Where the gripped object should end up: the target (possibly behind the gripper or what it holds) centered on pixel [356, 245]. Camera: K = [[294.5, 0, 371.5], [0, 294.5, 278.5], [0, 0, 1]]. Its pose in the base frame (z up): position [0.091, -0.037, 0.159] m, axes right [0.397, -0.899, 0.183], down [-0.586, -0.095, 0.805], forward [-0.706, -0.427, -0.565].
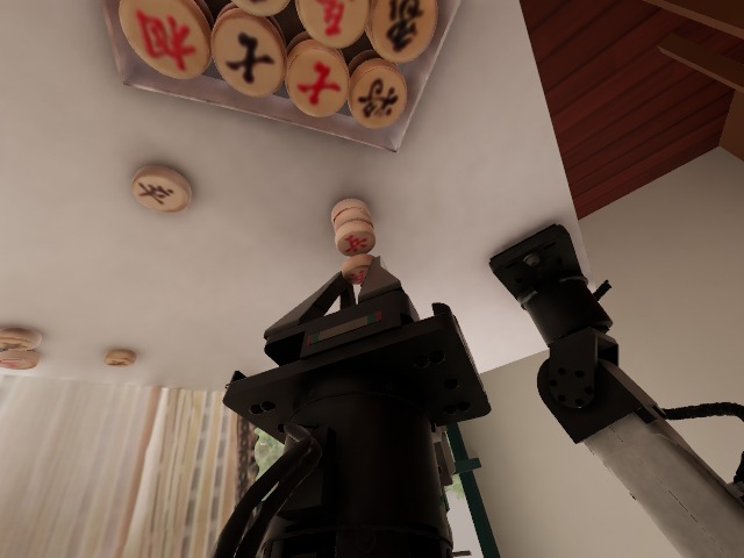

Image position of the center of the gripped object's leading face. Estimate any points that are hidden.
(359, 263)
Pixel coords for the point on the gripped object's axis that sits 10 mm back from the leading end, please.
(362, 275)
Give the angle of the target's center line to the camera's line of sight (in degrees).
49
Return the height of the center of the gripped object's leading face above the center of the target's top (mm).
2.3
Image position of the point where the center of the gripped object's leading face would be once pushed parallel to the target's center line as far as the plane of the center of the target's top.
(359, 261)
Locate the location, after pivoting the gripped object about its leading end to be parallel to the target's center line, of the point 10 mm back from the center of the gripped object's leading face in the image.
(362, 275)
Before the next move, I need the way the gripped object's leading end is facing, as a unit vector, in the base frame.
[0.08, 0.05, -1.00]
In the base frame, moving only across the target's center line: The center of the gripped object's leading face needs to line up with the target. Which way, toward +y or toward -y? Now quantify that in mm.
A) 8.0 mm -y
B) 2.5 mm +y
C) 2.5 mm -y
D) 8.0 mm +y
D
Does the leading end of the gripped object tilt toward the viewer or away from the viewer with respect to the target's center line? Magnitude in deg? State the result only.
5° toward
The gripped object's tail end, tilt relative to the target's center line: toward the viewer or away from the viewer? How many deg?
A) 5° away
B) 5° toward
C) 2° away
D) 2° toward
A
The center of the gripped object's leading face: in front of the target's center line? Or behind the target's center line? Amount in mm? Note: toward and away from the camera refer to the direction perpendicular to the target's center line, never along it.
17.1 mm behind
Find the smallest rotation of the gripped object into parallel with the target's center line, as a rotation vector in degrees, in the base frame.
[-3, 5, 0]
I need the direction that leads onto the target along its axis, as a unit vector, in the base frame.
[0.00, 0.00, -1.00]
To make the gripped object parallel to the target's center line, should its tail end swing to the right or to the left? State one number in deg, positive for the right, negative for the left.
0
